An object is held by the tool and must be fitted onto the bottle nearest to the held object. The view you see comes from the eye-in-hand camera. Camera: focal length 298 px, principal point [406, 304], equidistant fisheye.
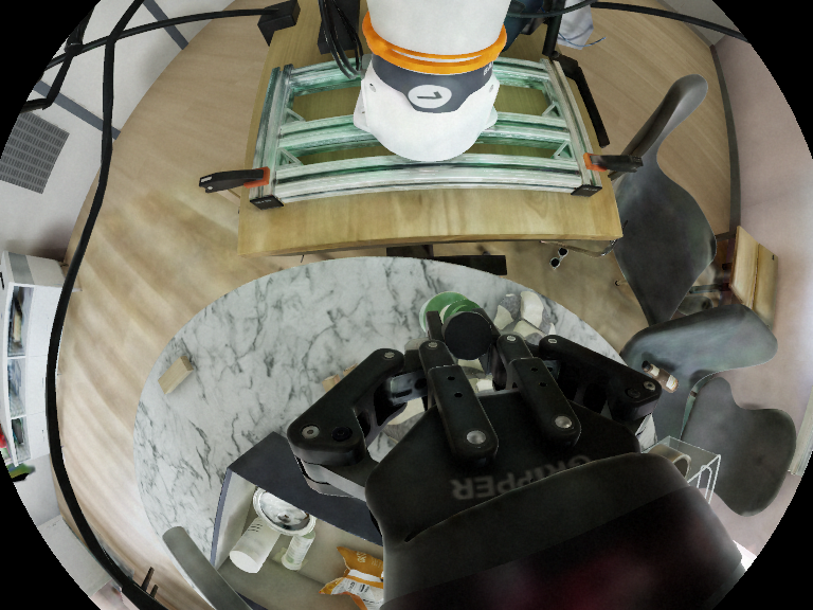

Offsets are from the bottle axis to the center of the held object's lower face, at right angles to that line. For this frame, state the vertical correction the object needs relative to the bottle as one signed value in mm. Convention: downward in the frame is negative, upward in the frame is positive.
+5.2 mm

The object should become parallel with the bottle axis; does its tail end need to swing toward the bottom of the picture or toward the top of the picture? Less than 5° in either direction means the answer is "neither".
neither

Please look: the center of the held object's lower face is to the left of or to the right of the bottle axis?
Left

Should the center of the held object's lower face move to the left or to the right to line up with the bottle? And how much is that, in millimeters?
Right, 9.3 mm

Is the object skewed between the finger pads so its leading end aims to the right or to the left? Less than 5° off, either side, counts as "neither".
neither

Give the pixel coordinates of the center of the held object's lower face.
[462, 334]

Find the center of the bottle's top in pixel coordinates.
[469, 321]

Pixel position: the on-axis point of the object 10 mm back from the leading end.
[466, 336]

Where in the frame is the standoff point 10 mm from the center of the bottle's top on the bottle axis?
[472, 322]

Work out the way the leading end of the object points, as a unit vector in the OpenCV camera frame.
[0.00, 0.02, 1.00]

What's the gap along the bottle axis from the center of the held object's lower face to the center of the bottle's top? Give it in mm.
Hard to tell from nearly end-on: roughly 27 to 45 mm. A side view would settle it.

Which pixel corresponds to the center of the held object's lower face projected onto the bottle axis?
[480, 323]

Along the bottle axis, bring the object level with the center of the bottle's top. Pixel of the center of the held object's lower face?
[453, 330]

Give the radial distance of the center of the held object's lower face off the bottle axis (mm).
10.6 mm
